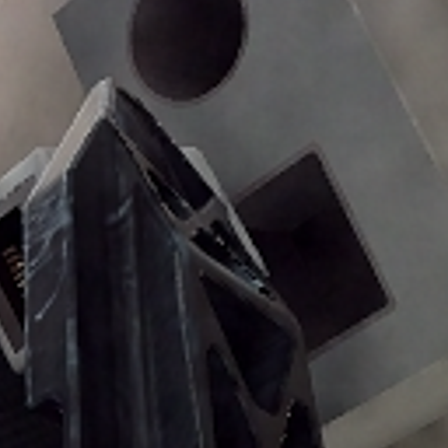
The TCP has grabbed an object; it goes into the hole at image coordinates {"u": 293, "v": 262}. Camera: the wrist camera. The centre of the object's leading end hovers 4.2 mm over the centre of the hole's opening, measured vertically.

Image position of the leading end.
[188, 242]
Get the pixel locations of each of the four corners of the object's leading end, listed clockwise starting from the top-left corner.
[110, 212], [199, 145], [272, 274], [177, 338]
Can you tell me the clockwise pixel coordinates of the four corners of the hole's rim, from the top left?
[205, 225], [314, 148], [390, 303], [272, 375]
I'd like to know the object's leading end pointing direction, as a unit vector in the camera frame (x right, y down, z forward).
[0.49, -0.01, 0.87]
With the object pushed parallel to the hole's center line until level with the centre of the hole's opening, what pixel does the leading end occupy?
[207, 243]
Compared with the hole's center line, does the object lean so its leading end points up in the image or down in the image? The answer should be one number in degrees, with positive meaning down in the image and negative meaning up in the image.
-5
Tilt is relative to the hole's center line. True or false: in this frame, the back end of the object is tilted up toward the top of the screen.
False
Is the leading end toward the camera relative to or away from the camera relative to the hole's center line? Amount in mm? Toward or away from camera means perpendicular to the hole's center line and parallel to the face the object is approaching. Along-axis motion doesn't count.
Away, 14 mm
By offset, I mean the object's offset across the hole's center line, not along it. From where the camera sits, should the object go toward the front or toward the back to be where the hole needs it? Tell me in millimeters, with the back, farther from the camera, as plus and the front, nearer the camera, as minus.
-14 mm
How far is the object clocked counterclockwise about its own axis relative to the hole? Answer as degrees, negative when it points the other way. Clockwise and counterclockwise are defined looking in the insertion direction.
1
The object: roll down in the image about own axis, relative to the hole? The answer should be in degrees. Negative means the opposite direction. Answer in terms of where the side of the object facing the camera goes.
-1
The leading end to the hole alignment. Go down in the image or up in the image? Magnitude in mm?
Down, 2 mm
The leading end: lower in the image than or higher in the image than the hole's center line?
Higher
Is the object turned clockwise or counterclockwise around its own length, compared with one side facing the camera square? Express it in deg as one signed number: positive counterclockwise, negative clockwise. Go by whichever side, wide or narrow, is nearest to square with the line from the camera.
25
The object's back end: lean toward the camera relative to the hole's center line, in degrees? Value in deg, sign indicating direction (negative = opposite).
6
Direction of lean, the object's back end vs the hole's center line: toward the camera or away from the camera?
Toward
